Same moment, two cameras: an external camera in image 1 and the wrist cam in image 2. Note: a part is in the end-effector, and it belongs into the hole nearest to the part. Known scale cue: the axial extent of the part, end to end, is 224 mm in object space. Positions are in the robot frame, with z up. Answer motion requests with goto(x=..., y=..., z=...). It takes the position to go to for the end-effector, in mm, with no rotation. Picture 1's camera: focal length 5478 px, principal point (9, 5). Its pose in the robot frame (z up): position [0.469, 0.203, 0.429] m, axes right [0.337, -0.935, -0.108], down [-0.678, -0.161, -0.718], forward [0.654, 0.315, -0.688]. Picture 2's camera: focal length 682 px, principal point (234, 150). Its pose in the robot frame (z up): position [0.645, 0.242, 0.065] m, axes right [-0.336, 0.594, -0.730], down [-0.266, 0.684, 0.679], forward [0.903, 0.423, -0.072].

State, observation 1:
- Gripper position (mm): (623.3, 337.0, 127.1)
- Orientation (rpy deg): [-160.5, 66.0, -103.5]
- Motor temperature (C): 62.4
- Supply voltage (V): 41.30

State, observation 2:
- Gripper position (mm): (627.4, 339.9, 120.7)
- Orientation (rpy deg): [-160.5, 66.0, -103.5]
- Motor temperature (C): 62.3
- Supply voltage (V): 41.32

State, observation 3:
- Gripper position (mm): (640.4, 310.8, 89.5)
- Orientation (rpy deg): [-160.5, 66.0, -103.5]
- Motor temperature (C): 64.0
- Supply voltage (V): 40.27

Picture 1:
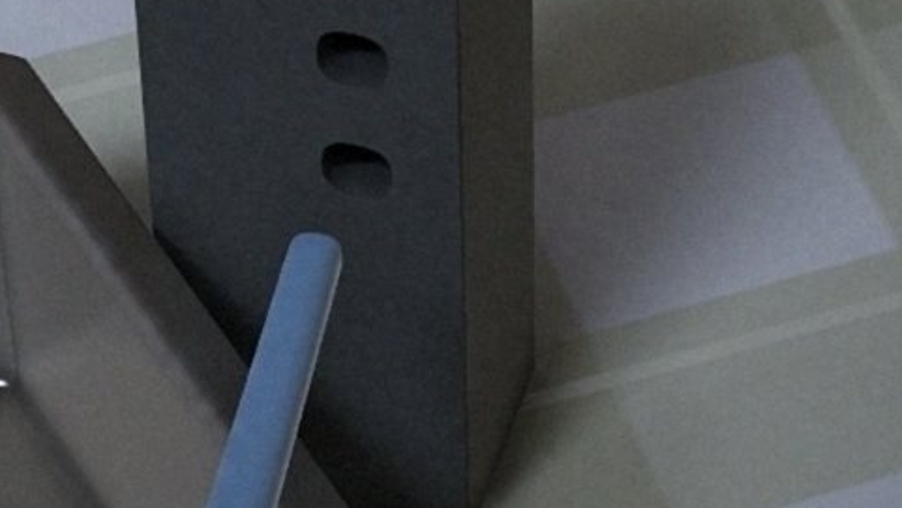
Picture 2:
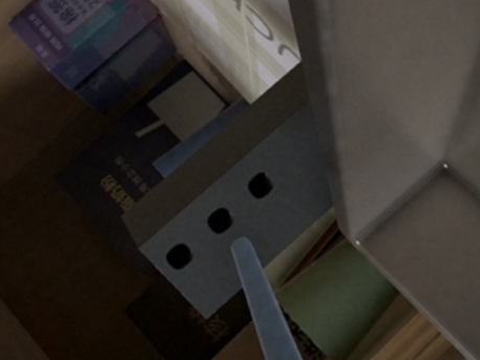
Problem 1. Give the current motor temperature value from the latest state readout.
64.0 C
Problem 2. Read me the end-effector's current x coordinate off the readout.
640.4
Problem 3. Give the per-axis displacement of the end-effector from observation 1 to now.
(17.1, -26.2, -37.6)
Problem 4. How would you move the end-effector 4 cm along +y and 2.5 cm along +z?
goto(x=640.4, y=350.8, z=114.5)
